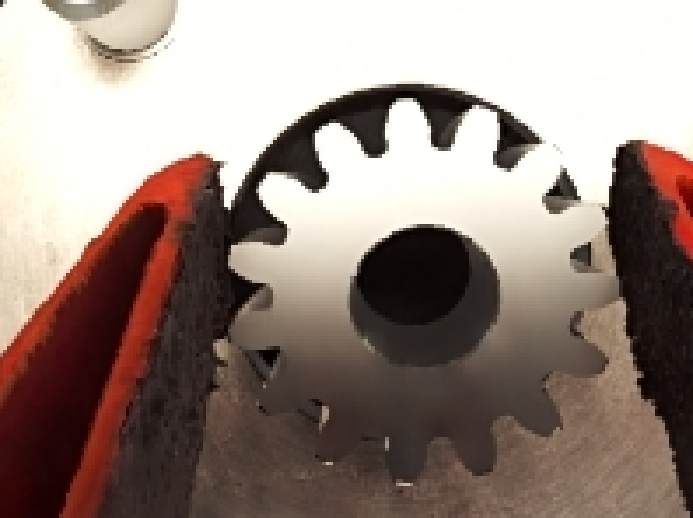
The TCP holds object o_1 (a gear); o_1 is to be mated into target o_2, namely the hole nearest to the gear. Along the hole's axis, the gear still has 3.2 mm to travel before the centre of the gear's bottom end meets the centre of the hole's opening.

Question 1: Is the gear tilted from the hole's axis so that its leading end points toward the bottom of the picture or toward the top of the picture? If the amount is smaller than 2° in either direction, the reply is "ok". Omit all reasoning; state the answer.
ok
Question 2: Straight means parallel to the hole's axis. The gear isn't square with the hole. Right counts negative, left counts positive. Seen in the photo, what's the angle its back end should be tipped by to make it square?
-2°
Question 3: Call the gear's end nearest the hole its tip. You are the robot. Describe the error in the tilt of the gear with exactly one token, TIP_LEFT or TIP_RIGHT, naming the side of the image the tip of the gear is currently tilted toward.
TIP_RIGHT
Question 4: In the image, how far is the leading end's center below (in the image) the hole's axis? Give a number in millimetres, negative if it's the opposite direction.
0
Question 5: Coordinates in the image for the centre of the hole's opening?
[409, 266]
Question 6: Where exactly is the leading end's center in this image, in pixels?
[413, 270]
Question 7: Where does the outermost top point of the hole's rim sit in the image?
[408, 82]
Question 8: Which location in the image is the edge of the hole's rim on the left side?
[221, 264]
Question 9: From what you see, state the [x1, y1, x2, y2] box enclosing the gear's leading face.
[254, 112, 571, 419]
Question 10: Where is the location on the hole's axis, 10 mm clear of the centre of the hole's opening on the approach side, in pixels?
[415, 274]
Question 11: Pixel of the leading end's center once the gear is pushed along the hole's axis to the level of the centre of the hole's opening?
[411, 267]
